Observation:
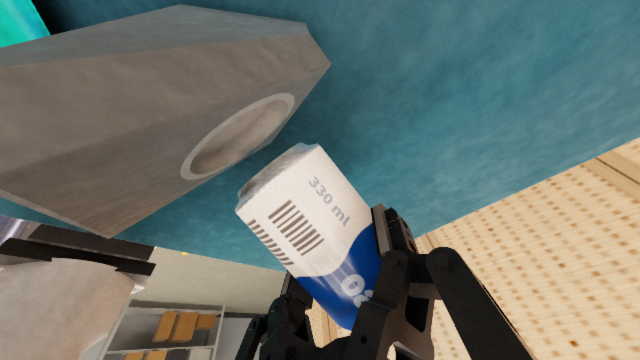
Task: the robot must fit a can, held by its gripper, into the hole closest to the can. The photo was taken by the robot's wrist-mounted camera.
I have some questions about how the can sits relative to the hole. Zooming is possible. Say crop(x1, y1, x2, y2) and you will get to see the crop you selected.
crop(80, 0, 430, 350)
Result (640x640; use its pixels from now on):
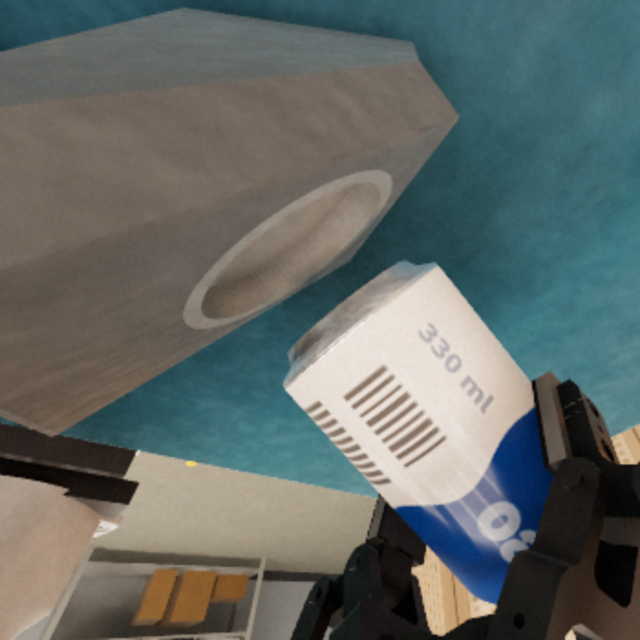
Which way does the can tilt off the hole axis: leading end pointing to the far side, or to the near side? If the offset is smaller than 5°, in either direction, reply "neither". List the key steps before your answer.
Leading end at (349, 306)
50 mm back along its center line: (440, 413)
If it were straight, that would be at (439, 414)
The difference has a component of 0.2 px to the far side
At about 0.84 px/mm, that's 0.2 / 0.84 = 0.2 mm
Its back end leans asin(0.2 / 50) = 0° that way
Final answer: neither
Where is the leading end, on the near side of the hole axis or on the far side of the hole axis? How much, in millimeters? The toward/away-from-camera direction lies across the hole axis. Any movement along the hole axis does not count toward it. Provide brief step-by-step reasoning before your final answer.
Leading end at (349, 306), hole at (301, 254)
Gap along the axis ≈ 21.9 mm
Pushed straight in, it lands at (306, 255)
Its miss has a component of 4.0 px to the far side
Scale that way ≈ 0.84 px/mm
Offset = 4.0 / 0.84 = 4.8 mm
Final answer: 4.8 mm to the far side
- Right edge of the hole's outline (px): (381, 195)
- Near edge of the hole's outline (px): (274, 224)
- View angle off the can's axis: 85°
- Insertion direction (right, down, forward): [-0.62, -0.77, -0.12]
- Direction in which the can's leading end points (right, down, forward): [-0.63, -0.77, -0.12]
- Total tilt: 0°
